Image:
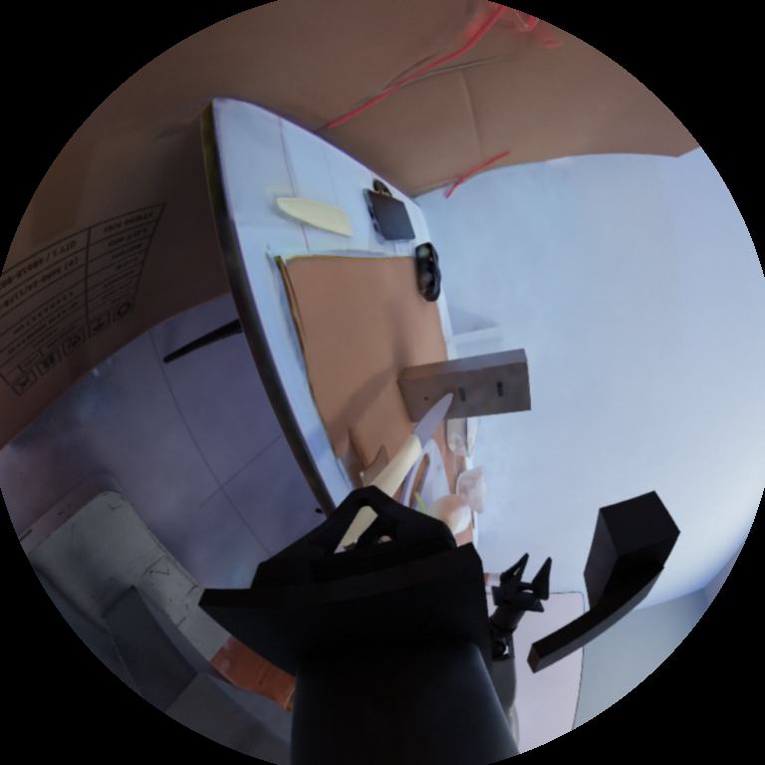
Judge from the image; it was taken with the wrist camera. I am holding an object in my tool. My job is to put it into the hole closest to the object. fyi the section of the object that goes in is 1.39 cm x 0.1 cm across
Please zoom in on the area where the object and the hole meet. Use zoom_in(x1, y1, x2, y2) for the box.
zoom_in(410, 350, 510, 450)
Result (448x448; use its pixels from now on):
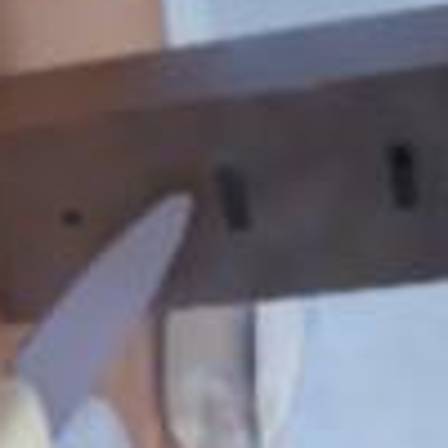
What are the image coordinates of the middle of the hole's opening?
(233, 198)
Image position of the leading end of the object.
(189, 197)
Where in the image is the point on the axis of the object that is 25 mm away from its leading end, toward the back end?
(158, 240)
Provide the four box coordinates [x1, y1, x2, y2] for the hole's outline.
[213, 165, 251, 231]
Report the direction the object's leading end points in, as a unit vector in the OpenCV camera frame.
[0.49, -0.34, 0.80]
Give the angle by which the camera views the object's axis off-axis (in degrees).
28
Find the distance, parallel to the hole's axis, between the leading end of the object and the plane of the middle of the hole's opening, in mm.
8 mm
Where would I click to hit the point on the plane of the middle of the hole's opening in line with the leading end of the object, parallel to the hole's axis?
(193, 179)
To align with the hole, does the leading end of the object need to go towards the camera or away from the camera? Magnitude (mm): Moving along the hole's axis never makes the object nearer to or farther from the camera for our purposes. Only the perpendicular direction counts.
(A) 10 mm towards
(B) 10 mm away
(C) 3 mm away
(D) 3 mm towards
C
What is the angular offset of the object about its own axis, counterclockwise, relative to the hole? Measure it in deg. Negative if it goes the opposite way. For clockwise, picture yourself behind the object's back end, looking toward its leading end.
-3
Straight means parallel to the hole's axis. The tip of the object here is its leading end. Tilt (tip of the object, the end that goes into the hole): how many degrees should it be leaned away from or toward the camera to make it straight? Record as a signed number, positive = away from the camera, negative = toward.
-7°
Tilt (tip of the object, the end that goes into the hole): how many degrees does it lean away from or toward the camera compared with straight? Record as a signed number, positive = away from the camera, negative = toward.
7°
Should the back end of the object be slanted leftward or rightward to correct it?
It should be slanted rightward.
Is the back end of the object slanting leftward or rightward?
It slants leftward.
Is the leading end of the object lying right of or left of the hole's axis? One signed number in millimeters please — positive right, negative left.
-10
